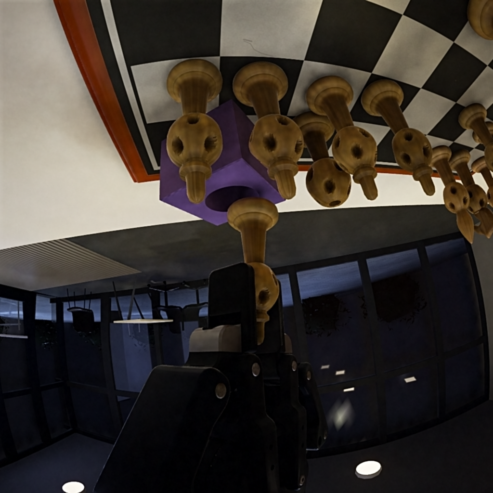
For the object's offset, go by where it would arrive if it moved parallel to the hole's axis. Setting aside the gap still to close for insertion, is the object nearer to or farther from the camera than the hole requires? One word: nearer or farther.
nearer
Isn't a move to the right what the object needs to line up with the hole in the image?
No
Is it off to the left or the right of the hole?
right
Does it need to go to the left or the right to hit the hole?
left
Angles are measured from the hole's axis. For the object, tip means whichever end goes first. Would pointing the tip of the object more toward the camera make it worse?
No
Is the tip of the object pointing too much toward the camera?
No
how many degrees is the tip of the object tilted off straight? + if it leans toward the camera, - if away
-9°
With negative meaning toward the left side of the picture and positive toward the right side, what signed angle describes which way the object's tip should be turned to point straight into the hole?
-6°
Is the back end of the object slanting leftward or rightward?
It slants leftward.
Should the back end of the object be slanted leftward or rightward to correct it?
It should be slanted rightward.
